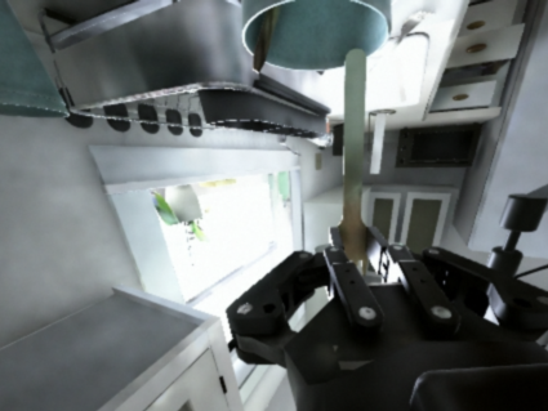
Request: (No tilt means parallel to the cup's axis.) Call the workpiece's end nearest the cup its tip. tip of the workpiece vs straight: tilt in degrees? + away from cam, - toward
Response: +7°
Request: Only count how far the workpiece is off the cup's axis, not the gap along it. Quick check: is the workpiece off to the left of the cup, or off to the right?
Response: It's off to the right.
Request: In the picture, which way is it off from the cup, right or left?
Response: right
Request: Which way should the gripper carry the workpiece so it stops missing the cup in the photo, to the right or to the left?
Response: It should carry it to the left.
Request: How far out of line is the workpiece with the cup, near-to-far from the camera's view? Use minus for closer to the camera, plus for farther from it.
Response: +6.3 mm
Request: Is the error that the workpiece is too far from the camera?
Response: Yes
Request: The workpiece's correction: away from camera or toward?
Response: Toward the camera.
